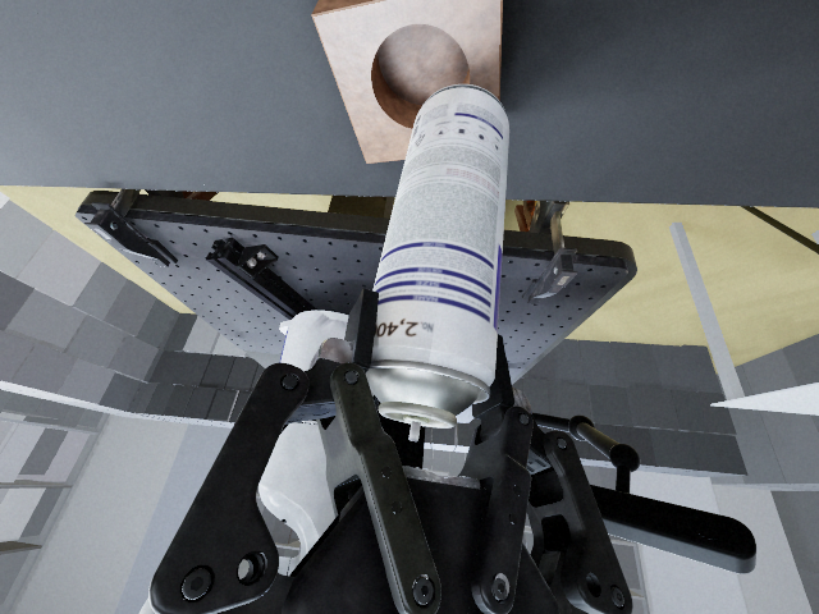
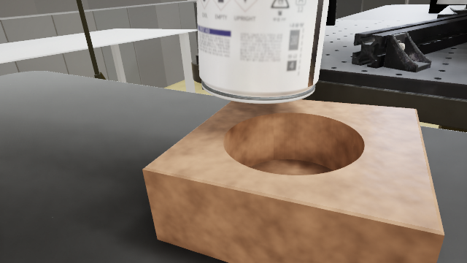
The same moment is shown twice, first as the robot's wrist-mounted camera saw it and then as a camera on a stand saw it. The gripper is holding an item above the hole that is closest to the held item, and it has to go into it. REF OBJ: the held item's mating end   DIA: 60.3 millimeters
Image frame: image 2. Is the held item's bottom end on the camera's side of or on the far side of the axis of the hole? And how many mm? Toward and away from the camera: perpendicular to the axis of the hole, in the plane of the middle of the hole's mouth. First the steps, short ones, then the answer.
Image 2: leading end at (257, 84), hole at (291, 137)
Image 1: leading end at (461, 130), hole at (419, 83)
Let g be the gap along the axis, d the offset away from image 2's camera, and s the offset to the right in image 2
s ≈ -15.9 mm
In image 2 it looks 27.2 mm out along the axis: 0.9 g + 0.44 d + 0.03 s = 27.2
In image 1 it looks 30.7 mm across the axis (right is positive): 0.61 d - 0.8 s = 30.7
Solving: g = 16.3 mm, d = 29.5 mm
Answer: 29.5 mm to the far side

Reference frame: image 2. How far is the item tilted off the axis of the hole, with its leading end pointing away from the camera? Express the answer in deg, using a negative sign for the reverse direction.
0

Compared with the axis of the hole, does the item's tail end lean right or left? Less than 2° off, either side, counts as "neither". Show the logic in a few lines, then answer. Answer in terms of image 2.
Leading end at (257, 84)
30 mm back along its center line: (260, 24)
If it were straight, that would be at (255, 24)
The difference has a component of 4.7 px right
At about 2.09 px/mm, that's 4.7 / 2.09 = 2.2 mm
Its tail end leans asin(2.2 / 30) = 4° that way, so its leading end points left
Answer: Right
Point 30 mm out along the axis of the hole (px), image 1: (415, 113)
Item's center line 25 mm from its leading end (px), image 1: (456, 157)
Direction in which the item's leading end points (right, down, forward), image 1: [0.17, -0.89, 0.43]
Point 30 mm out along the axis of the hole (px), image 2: (292, 71)
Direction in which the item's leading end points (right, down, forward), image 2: [-0.01, 0.90, 0.43]
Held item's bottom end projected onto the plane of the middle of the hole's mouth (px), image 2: (258, 113)
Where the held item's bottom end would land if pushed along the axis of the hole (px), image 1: (461, 115)

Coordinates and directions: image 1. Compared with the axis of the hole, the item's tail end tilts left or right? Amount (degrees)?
4° left

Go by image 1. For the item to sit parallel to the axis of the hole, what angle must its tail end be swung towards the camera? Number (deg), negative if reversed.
2

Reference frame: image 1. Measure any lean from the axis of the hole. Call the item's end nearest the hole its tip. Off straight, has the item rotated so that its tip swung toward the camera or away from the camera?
Toward the camera
